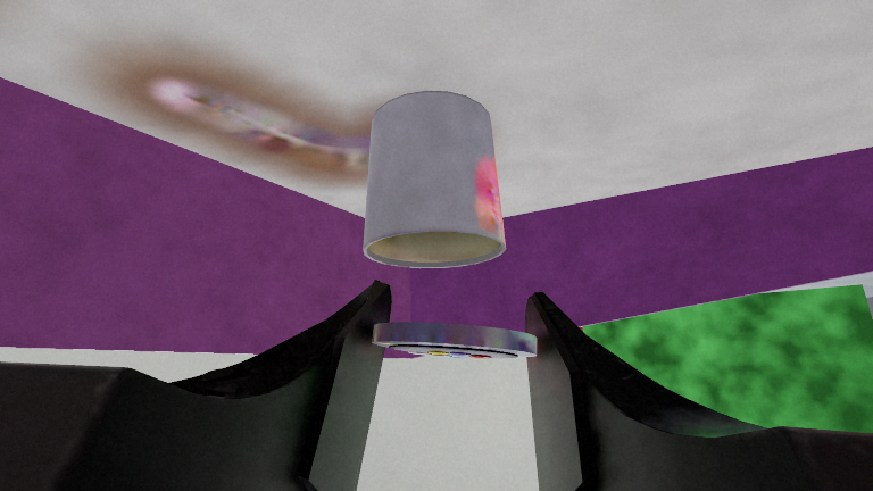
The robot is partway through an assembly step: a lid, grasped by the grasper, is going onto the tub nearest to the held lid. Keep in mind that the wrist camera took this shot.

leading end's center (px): (454, 333)
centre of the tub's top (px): (434, 252)
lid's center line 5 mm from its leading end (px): (452, 350)
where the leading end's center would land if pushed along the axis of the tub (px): (451, 251)
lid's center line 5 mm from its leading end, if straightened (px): (454, 350)
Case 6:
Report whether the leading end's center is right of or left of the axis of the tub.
right
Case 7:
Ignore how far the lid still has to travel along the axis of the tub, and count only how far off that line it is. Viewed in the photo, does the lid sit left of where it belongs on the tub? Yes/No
No
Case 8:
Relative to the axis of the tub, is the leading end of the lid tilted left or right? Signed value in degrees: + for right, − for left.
+6
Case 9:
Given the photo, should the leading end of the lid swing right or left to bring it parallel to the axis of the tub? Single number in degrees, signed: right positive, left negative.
-6
